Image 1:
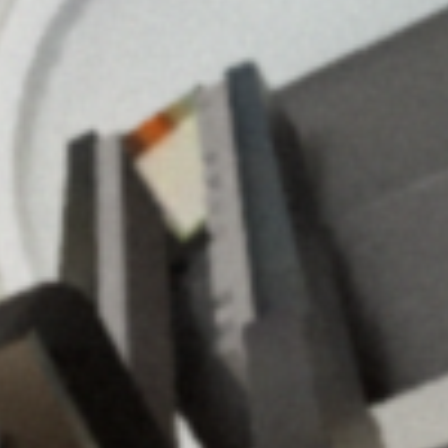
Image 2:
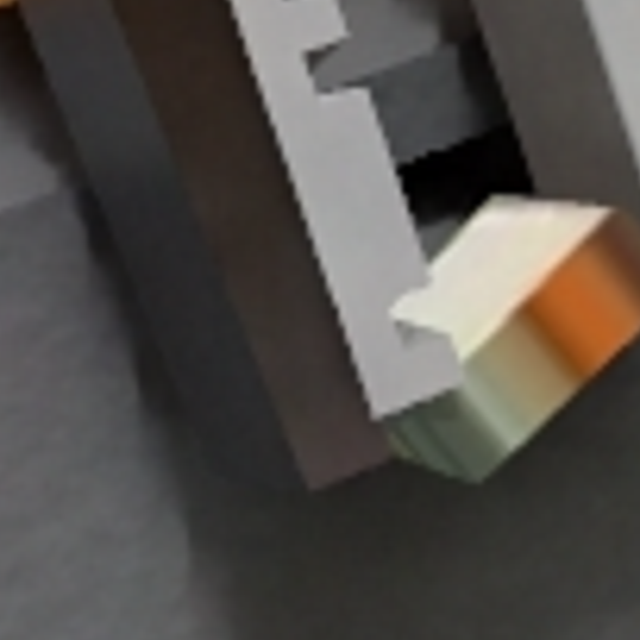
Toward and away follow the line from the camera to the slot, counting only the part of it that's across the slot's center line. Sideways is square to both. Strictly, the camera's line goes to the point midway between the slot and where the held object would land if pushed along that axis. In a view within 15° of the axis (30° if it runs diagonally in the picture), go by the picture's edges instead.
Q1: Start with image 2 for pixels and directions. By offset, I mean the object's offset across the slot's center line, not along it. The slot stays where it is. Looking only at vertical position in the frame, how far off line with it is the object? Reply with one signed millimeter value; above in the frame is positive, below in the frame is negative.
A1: -3.7 mm

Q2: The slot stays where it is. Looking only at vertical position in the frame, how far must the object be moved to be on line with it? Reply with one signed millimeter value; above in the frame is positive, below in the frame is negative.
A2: +3.7 mm

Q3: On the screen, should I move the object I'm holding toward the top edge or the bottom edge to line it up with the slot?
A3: top

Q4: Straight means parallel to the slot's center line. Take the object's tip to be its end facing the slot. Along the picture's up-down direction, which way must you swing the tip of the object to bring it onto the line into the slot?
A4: Upward

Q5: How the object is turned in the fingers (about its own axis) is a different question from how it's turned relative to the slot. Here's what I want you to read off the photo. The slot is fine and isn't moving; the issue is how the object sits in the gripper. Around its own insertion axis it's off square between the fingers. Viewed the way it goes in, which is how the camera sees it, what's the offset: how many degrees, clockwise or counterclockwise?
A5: 22 degrees counterclockwise

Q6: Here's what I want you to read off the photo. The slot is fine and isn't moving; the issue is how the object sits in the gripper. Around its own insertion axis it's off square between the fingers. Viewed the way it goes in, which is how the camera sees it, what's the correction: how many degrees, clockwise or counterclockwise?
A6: 22 degrees clockwise

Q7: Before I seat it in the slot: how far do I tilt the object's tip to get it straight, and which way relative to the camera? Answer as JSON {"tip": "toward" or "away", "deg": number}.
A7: {"tip": "toward", "deg": 15}

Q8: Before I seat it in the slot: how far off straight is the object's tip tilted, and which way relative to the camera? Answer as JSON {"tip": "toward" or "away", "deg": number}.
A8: {"tip": "away", "deg": 15}

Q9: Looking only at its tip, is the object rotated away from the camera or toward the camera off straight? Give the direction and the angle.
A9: Away from the camera, 15°

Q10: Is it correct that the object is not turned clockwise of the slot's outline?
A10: Yes

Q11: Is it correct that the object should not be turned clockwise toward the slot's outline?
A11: No

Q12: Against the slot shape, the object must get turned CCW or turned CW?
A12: CW
